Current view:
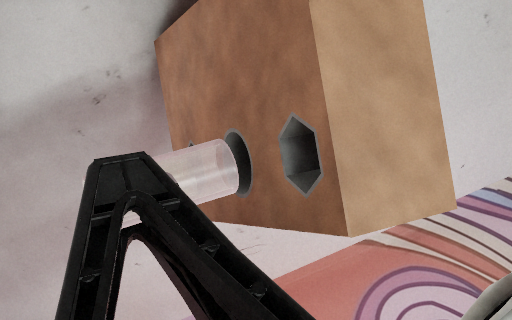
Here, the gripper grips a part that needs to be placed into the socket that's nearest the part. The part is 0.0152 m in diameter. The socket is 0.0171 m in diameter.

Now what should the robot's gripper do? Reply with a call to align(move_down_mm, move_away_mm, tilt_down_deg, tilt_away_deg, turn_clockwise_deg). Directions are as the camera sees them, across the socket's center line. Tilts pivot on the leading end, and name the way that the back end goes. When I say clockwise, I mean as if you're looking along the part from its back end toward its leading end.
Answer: align(-0.2, -0.3, -6, -2, 0)
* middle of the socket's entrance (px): (236, 163)
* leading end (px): (226, 166)
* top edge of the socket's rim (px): (231, 132)
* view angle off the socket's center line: 66 degrees
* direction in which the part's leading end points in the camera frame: [0.88, -0.26, 0.41]
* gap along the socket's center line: 3.1 mm
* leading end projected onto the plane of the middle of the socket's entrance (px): (236, 164)
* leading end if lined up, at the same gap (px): (226, 165)
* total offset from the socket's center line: 0.4 mm
